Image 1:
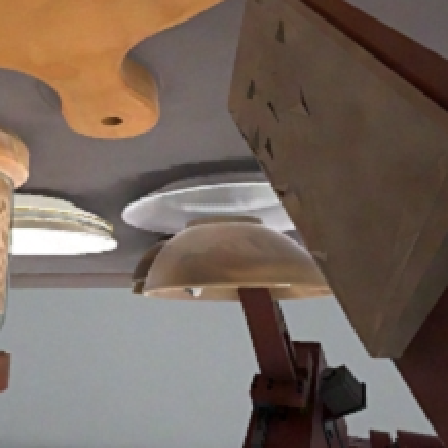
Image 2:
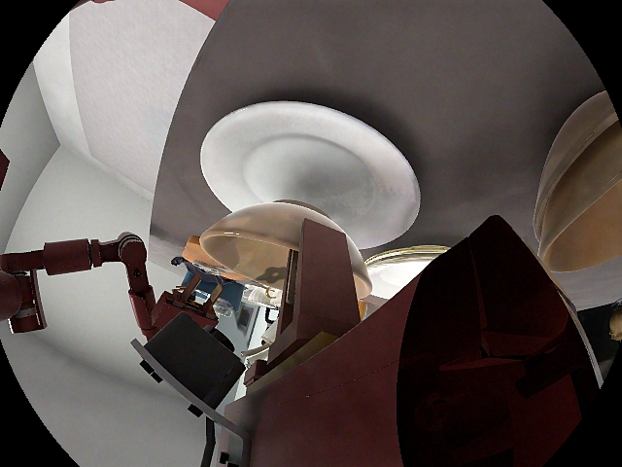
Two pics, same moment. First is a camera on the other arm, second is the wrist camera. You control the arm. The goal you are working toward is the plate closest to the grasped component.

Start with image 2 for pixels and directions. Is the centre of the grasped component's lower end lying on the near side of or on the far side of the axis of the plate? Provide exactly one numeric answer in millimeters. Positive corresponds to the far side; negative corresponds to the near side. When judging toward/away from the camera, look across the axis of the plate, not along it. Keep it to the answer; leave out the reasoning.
14.9
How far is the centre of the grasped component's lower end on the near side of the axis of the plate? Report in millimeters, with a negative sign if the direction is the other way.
-14.9
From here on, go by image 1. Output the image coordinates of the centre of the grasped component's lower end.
[223, 223]
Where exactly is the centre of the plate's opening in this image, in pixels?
[233, 215]
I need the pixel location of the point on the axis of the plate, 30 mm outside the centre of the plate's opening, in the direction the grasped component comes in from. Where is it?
[240, 255]
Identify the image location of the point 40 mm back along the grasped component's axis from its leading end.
[233, 281]
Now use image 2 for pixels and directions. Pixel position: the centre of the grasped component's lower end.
[299, 220]
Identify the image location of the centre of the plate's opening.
[302, 202]
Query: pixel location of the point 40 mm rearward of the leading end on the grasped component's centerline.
[285, 265]
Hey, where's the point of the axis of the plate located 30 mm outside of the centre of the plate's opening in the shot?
[292, 236]
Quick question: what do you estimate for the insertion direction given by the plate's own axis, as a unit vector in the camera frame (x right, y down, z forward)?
[0.24, -0.88, 0.42]
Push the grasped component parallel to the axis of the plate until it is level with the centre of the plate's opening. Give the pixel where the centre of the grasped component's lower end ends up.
[301, 211]
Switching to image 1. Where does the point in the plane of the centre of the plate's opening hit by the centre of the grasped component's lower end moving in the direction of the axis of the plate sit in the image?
[221, 212]
